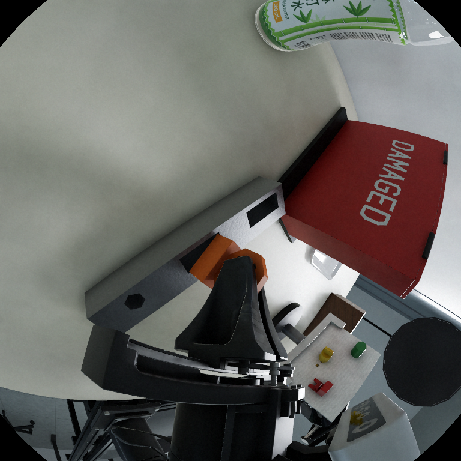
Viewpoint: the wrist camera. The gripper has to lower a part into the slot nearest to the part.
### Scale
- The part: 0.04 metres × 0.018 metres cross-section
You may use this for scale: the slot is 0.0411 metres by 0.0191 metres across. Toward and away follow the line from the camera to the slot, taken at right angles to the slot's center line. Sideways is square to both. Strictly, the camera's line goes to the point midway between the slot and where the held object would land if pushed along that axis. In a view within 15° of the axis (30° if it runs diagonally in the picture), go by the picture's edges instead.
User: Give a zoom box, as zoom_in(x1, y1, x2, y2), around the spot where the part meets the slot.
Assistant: zoom_in(150, 210, 270, 330)
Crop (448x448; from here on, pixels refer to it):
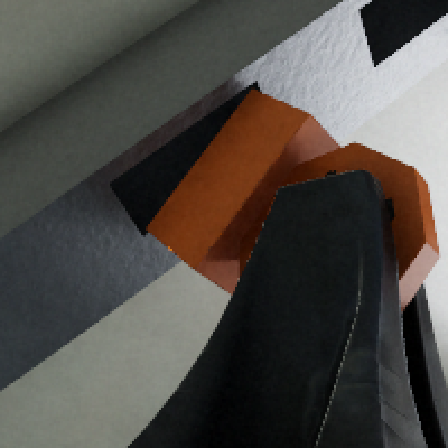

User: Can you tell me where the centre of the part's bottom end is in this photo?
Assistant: (222, 177)

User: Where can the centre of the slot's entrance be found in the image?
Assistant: (198, 159)

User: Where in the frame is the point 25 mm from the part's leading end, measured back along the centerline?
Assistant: (288, 218)

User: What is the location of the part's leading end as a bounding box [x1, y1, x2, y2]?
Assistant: [144, 87, 293, 263]

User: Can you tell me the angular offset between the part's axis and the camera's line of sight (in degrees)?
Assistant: 39.9 deg

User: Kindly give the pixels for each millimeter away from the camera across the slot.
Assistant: 3.2

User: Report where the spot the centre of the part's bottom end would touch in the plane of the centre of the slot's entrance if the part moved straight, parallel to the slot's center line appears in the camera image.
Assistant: (212, 168)

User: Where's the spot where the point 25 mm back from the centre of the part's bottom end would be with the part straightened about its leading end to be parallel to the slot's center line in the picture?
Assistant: (284, 235)

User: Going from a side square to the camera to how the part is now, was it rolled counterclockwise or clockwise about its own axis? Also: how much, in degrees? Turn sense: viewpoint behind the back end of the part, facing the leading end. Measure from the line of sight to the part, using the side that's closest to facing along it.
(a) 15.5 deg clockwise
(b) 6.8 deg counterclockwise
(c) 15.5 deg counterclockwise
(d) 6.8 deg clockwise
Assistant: d

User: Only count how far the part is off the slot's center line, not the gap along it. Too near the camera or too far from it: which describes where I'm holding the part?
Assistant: Too far from it.

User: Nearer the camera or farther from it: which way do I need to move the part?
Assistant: Nearer the camera.

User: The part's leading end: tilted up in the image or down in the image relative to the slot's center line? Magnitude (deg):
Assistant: down, 7.5 deg

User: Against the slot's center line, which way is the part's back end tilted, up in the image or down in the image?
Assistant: up

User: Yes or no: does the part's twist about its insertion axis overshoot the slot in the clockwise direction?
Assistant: No

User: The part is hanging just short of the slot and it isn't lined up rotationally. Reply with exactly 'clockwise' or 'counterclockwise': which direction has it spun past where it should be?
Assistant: counterclockwise
